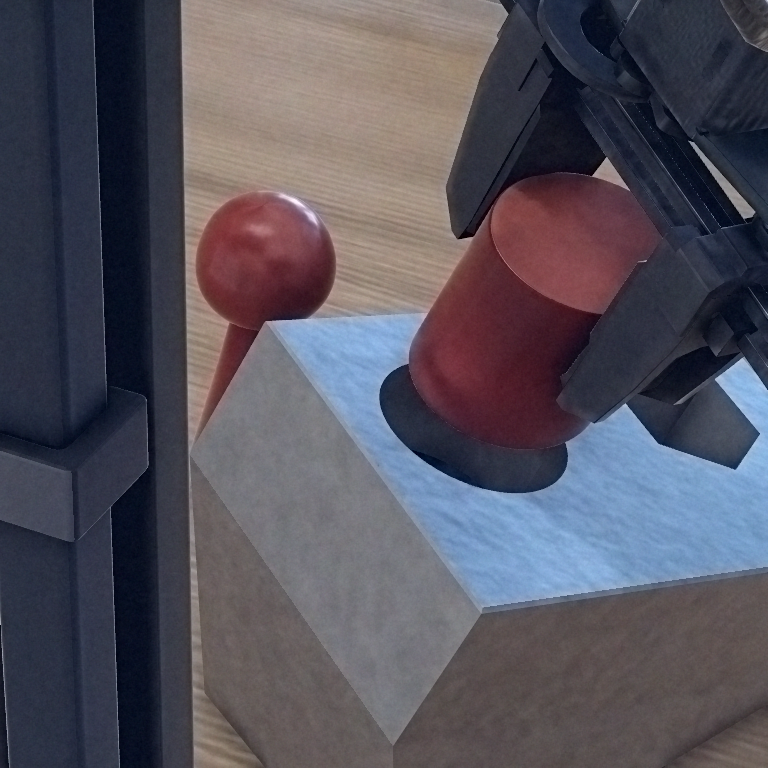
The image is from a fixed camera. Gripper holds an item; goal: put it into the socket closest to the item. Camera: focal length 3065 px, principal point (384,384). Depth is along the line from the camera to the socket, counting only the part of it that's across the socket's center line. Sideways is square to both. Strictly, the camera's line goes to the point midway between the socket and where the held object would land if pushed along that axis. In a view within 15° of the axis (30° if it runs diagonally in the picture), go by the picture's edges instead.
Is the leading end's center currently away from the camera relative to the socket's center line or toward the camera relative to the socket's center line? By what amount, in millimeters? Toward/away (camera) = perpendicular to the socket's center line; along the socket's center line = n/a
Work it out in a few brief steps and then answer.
Leading end at (503,378), socket at (474,425)
Gap along the axis ≈ 8.3 mm
Pushed straight in, it lands at (484,409)
Its miss has a component of 18.9 px away from the camera
Scale that way ≈ 2.7 px/mm
Offset = 18.9 / 2.7 = 7.0 mm
=> away, 7.0 mm

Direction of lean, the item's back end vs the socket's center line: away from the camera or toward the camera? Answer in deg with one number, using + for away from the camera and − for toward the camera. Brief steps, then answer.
Leading end at (503,378)
30 mm back along its center line: (565,276)
If it were straight, that would be at (577,263)
The difference has a component of 15.2 px toward the camera
At about 2.54 px/mm, that's 15.2 / 2.54 = 6.0 mm
Its back end leans asin(6.0 / 30) = 12° that way, so its leading end points away from the camera
=> -12

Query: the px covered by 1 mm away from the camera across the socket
2.7

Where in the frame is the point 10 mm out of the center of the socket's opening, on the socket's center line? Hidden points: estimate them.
(498,388)

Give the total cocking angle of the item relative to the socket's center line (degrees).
12°

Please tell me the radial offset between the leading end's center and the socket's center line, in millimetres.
7.0 mm
